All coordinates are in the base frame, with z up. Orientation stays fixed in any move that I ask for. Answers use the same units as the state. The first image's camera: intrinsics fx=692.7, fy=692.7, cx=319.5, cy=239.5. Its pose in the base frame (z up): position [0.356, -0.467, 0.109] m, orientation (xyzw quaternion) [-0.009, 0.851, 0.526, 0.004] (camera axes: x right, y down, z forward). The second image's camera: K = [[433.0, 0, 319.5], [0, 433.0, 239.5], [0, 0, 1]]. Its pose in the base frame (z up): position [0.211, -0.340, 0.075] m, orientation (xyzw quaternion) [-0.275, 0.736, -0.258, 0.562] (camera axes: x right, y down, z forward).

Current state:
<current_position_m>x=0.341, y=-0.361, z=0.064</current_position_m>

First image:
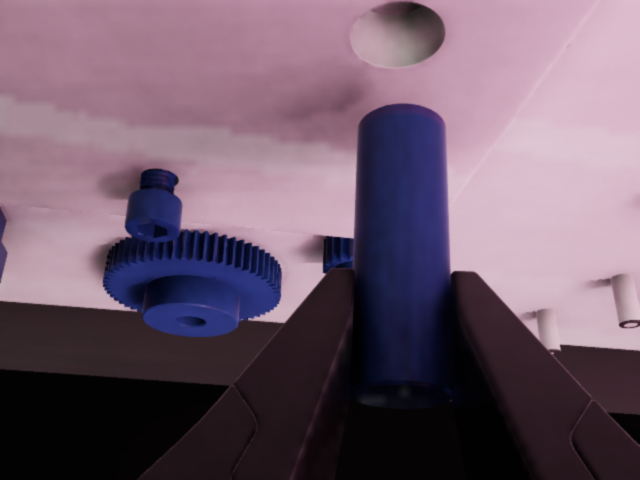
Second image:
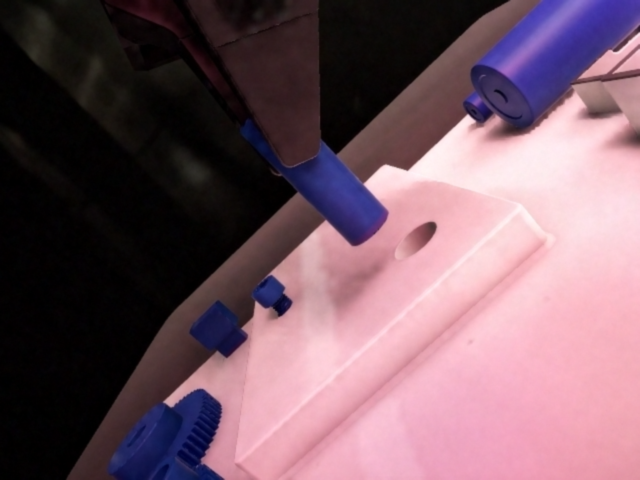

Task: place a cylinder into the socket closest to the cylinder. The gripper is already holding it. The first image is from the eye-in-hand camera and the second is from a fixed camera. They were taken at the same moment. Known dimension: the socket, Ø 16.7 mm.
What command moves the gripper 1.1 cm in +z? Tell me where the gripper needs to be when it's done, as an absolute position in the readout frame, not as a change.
x=0.341, y=-0.361, z=0.075
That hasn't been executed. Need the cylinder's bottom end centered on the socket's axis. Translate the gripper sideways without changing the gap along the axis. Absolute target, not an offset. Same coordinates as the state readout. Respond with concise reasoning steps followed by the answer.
Now at x=0.341, y=-0.361, z=0.064
Move by x=0.001, y=-0.008, z=0.000
x: 0.341 + 0.001 = 0.342
y: -0.361 - 0.008 = -0.369
z: 0.064 + 0.000 = 0.064
Answer: x=0.342, y=-0.369, z=0.064
